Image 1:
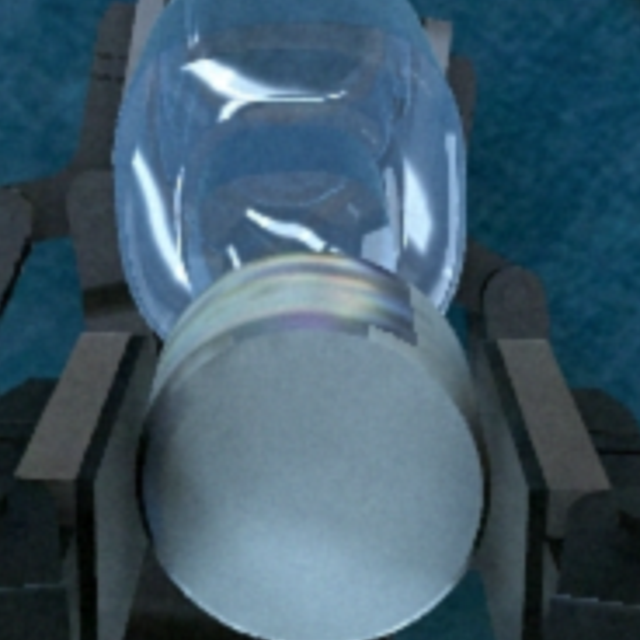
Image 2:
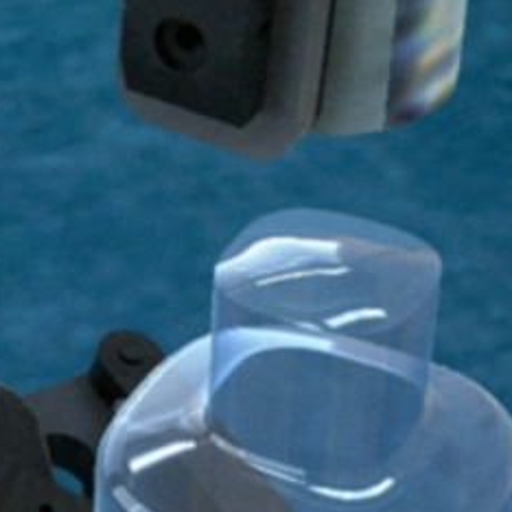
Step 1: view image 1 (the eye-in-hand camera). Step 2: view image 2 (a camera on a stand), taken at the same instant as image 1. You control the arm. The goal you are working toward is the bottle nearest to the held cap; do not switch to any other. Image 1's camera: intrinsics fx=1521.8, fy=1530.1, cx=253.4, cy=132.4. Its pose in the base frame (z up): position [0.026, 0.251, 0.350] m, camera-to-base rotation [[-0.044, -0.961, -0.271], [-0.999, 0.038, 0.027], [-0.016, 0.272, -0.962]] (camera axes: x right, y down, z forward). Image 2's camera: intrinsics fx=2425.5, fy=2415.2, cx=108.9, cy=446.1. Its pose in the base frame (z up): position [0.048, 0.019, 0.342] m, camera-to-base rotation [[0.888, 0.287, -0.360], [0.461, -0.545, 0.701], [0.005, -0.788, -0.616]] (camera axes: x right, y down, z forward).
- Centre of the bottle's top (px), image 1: (292, 275)
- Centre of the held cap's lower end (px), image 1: (313, 405)
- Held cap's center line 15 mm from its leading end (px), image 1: (313, 476)
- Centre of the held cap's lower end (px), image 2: (307, 64)
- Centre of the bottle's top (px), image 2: (328, 267)
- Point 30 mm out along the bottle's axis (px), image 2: (343, 52)
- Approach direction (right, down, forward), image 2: [-0.01, 0.79, 0.62]
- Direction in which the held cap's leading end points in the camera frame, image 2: [-0.01, 0.80, 0.60]
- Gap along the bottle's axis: 28.4 mm
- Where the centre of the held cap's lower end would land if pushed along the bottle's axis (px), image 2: (294, 267)
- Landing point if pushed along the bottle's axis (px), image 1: (308, 302)
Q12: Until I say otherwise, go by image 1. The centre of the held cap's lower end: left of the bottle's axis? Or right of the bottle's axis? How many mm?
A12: Right, 1.8 mm
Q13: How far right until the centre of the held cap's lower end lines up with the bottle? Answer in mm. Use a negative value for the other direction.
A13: -1.8
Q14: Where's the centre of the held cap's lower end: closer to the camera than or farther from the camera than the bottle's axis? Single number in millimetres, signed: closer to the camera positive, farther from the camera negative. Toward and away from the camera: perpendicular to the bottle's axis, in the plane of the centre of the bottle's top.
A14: -3.7
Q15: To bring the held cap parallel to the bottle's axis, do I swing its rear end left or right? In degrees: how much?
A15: Right, 1.2°
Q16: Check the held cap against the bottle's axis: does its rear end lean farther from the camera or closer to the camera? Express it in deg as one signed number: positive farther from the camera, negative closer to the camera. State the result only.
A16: 0.0
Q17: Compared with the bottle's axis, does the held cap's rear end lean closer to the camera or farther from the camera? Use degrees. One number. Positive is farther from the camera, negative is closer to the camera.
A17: 0.0
